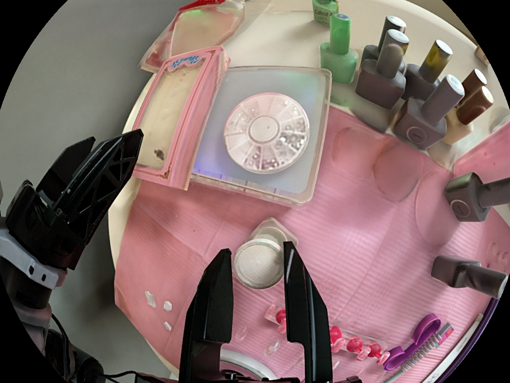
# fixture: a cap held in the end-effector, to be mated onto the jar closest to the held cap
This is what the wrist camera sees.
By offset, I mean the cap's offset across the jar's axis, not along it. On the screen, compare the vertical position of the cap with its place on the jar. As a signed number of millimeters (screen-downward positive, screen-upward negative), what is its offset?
+8.0 mm

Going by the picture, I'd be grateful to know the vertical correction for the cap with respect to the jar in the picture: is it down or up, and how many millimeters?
Up, 8.0 mm

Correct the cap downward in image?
No
